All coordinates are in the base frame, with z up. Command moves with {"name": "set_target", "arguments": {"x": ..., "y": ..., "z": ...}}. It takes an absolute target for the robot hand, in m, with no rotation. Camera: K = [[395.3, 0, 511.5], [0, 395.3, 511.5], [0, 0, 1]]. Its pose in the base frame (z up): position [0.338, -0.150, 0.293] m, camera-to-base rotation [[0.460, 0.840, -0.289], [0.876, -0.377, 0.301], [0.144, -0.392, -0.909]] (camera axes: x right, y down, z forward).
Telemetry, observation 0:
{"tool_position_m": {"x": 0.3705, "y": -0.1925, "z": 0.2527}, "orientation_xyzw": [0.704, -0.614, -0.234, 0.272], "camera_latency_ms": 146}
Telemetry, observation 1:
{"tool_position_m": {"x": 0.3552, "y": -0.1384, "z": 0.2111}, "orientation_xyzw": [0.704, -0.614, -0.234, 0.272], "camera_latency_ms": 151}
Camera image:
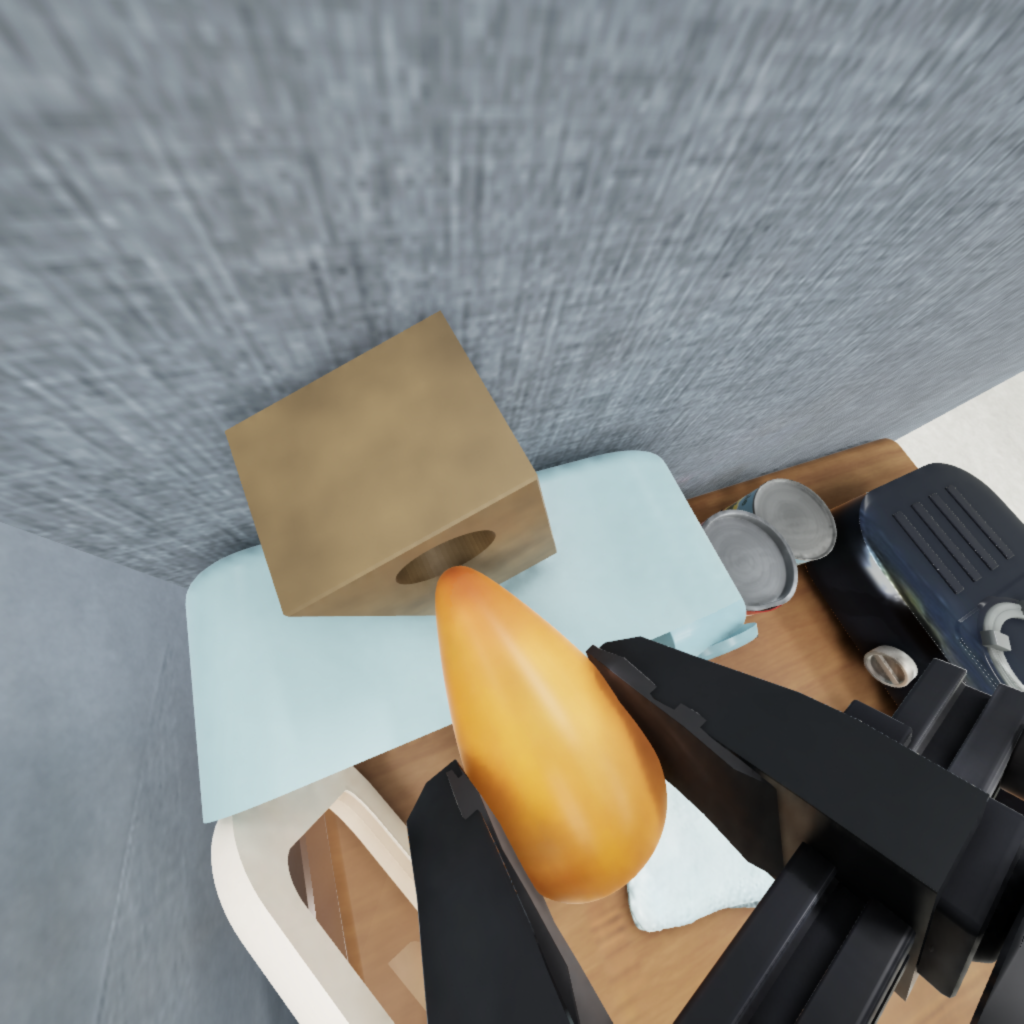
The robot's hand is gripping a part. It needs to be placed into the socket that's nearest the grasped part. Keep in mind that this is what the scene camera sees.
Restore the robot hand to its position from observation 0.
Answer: {"name": "set_target", "arguments": {"x": 0.3705, "y": -0.1925, "z": 0.2527}}
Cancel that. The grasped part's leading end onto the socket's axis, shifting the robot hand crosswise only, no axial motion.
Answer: {"name": "set_target", "arguments": {"x": 0.3552, "y": -0.1380, "z": 0.2152}}
